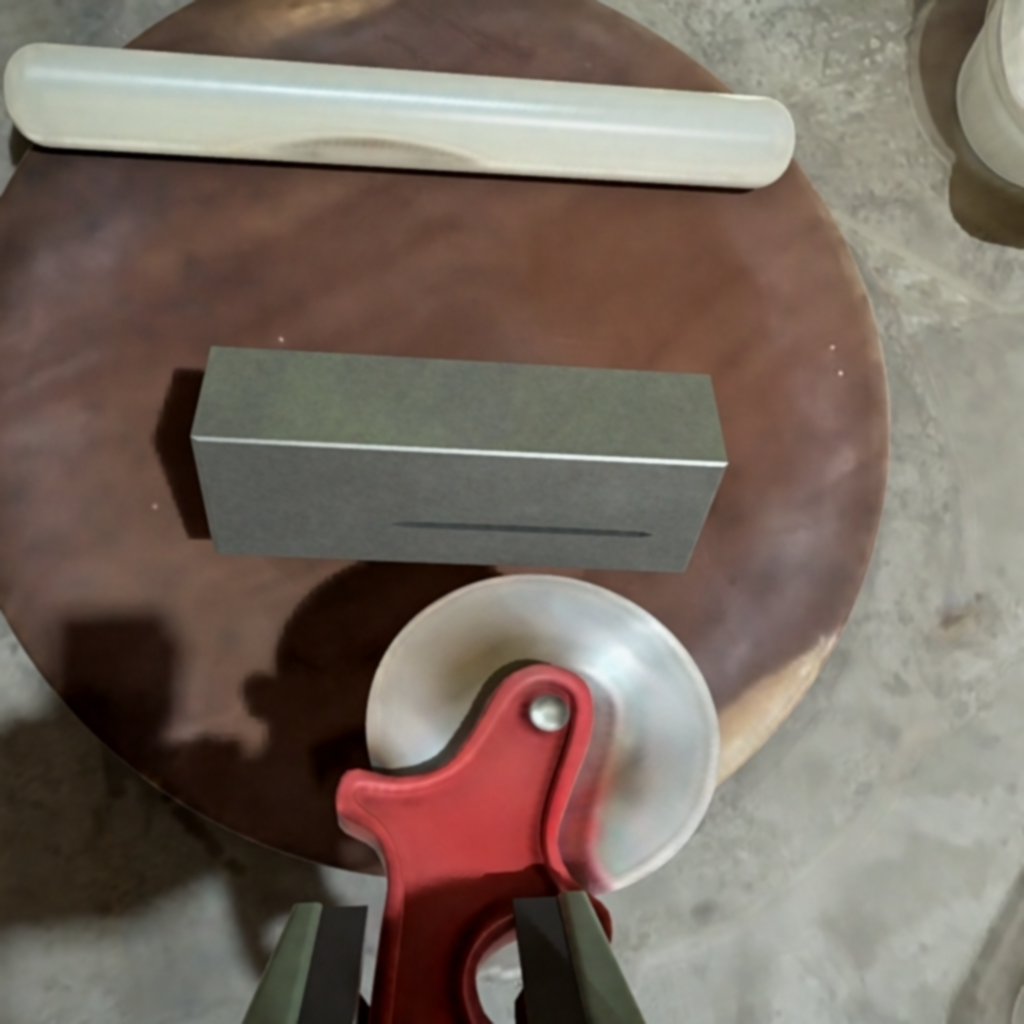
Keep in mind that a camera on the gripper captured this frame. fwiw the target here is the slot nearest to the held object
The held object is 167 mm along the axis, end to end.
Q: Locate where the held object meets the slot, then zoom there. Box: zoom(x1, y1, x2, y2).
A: zoom(260, 414, 870, 1024)
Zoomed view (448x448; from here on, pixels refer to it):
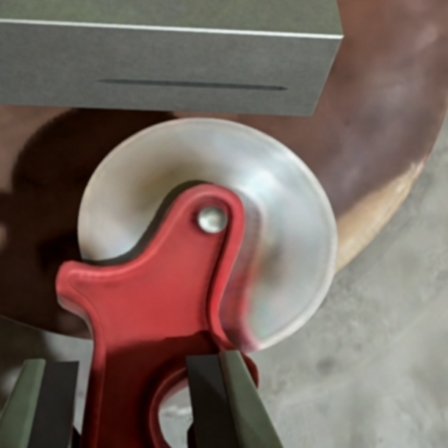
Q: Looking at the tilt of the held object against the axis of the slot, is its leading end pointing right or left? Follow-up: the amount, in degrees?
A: 0°
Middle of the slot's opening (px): (193, 84)
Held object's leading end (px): (204, 118)
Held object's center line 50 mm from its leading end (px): (212, 275)
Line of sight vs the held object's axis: 55°
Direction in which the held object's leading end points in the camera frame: [-0.03, -0.78, 0.63]
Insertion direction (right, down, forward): [-0.02, -0.78, 0.62]
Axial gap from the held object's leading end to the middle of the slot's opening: 13.1 mm
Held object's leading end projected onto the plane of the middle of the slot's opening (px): (202, 83)
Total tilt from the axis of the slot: 0°
